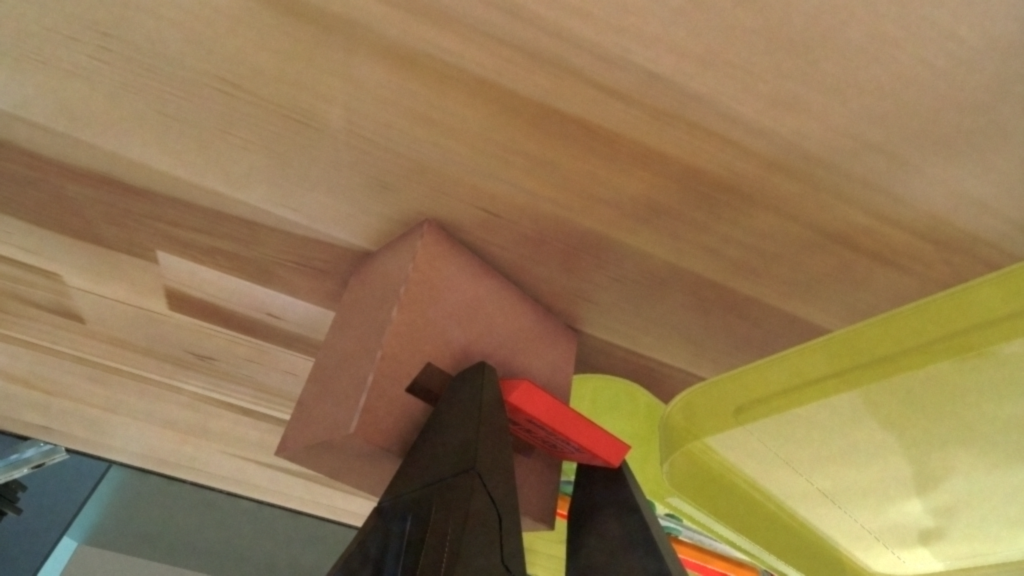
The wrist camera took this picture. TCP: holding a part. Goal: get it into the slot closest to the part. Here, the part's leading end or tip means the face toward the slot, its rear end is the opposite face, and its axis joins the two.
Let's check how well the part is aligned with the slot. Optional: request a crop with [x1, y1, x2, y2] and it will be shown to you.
[350, 260, 660, 570]
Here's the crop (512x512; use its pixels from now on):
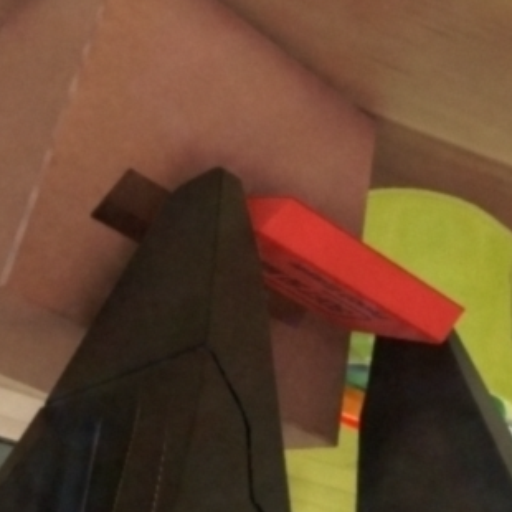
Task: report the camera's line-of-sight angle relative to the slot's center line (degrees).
44°
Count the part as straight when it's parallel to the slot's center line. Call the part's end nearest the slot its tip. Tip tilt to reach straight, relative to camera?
8° toward the camera.
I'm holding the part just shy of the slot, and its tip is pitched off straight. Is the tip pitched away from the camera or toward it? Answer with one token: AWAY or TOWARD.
AWAY
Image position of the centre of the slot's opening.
(217, 252)
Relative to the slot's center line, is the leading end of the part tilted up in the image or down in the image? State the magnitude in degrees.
up, 11°
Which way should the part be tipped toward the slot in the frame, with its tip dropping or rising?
dropping
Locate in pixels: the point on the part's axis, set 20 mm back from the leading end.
(371, 274)
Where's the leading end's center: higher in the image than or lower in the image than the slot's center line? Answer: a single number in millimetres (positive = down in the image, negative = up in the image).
4
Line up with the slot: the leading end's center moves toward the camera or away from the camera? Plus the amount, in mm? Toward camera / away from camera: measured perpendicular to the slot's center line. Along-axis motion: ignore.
toward, 10 mm
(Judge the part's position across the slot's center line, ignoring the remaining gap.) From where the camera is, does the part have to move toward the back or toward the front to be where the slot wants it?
front
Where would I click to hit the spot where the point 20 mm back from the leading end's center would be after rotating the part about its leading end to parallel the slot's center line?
(378, 244)
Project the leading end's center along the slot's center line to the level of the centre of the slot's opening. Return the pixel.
(269, 269)
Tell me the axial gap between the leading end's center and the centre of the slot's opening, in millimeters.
2 mm
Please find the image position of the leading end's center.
(279, 267)
